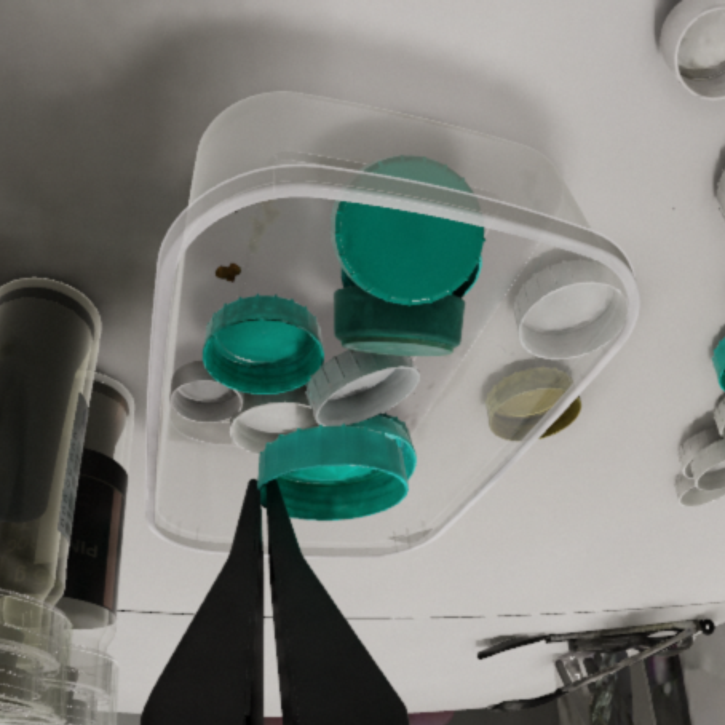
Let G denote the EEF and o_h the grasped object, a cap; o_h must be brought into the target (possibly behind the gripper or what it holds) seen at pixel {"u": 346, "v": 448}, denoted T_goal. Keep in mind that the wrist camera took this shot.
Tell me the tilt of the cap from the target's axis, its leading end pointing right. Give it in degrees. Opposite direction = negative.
1
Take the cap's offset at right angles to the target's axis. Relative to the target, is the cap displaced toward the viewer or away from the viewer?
Toward the viewer
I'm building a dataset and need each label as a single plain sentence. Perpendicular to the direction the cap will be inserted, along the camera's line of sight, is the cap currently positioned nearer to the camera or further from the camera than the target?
It is positioned nearer to the camera.
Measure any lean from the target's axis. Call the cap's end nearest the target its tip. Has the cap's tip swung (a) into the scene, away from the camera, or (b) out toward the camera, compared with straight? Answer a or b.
b
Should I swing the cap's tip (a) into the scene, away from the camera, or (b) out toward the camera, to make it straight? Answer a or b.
a
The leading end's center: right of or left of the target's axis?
left
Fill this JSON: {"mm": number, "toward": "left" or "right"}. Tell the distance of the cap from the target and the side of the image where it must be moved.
{"mm": 4.6, "toward": "right"}
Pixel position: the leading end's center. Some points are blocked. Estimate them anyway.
(330,455)
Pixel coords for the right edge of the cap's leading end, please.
(402,451)
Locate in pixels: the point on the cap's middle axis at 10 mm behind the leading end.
(332,489)
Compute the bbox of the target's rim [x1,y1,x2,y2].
[153, 175, 673, 559]
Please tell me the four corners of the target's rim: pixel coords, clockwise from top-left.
(178,175), (673,279), (411,559), (153,547)
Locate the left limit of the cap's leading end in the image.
(259,459)
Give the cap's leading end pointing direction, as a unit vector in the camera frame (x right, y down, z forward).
[-0.02, -0.91, 0.41]
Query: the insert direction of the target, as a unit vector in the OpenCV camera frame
[-0.03, -0.87, 0.49]
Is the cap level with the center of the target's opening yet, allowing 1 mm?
no
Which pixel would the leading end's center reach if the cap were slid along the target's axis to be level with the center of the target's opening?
(328,422)
